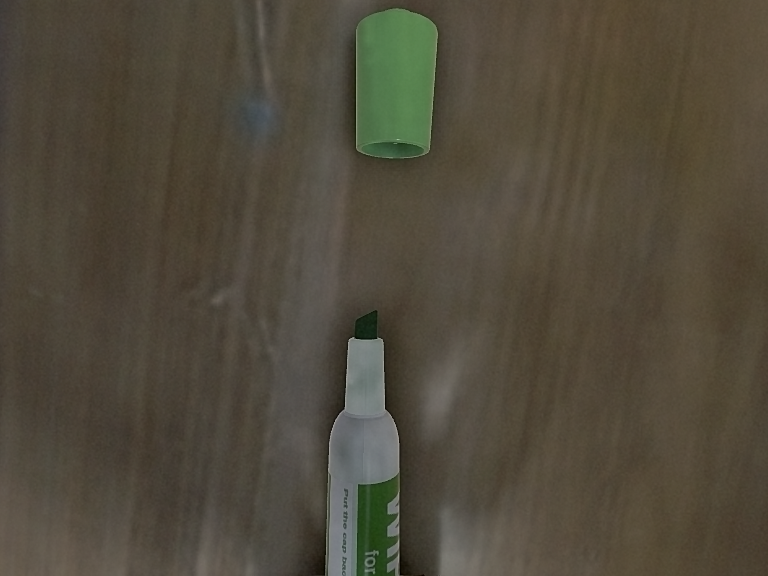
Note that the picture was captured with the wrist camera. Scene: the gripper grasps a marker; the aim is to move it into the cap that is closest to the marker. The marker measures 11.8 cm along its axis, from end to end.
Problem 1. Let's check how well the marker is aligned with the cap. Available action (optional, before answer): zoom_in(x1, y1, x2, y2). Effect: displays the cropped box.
zoom_in(220, 70, 640, 490)
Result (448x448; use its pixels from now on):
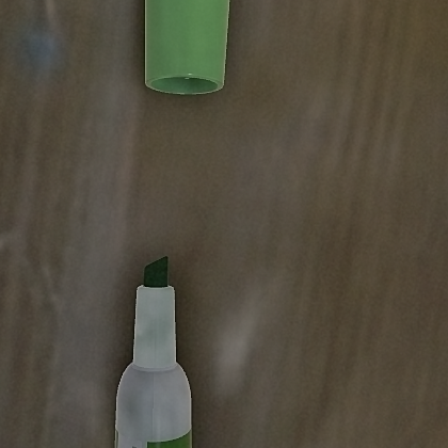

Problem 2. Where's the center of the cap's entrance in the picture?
(184, 85)

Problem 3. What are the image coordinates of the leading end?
(160, 255)

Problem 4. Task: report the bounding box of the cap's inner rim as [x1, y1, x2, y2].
[150, 76, 218, 93]

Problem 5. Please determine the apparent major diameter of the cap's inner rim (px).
68

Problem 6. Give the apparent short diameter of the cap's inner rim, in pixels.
16

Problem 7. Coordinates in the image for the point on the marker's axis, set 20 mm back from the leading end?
(158, 348)

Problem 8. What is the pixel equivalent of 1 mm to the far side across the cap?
1.2

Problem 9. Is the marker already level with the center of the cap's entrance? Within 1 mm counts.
no

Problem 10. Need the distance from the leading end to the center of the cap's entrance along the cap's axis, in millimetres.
34.8

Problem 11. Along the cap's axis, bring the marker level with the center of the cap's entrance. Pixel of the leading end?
(165, 90)

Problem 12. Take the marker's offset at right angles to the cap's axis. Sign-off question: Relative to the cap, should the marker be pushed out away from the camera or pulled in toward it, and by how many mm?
In toward the camera, 4.5 mm

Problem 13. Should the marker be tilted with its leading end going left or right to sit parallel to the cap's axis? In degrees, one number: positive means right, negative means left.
+1

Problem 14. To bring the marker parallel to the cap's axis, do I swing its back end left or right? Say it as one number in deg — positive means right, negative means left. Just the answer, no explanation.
-1

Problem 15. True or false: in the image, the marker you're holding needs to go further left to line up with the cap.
False

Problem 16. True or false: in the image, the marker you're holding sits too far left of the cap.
True

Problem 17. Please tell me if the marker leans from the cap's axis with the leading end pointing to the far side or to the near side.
far side
